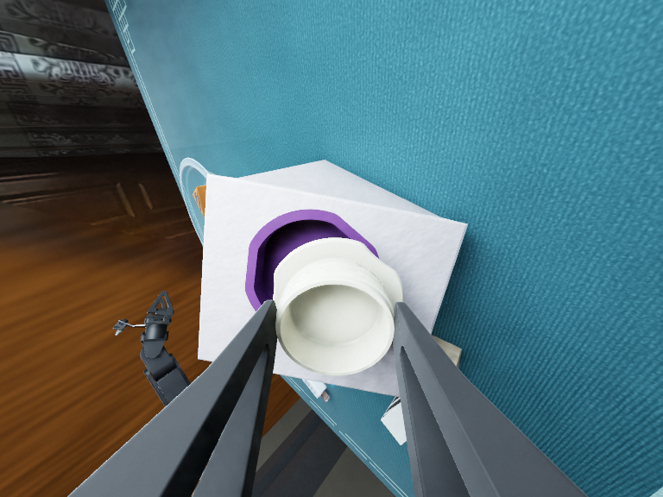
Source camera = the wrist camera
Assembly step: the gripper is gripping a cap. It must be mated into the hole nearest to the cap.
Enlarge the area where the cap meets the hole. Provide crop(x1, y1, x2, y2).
crop(190, 140, 490, 440)
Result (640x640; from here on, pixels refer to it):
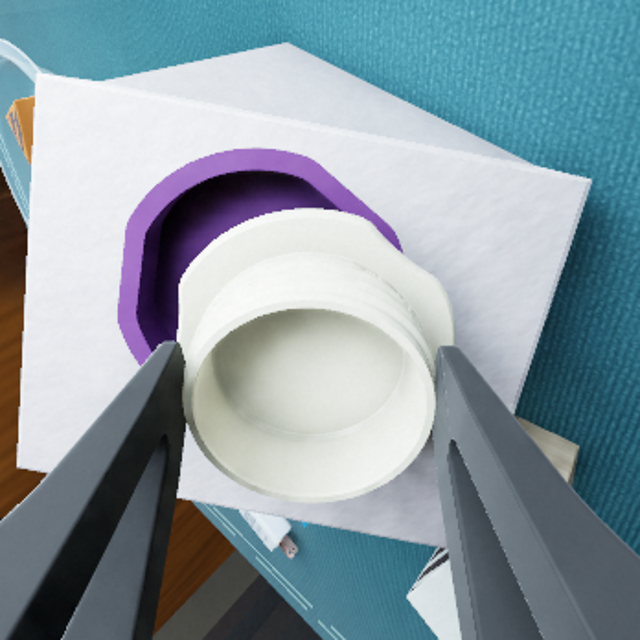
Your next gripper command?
Swing the cap's rear end 2° left and 7° closer to the camera, pivoting on its leading end. Move the cap 13.9 mm left and 1.1 mm closer to the camera. Then slide it straight in.
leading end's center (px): x=310, y=341
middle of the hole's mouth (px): x=259, y=298
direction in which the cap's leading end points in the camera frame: [0.03, -0.35, 0.94]
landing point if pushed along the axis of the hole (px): x=311, y=312
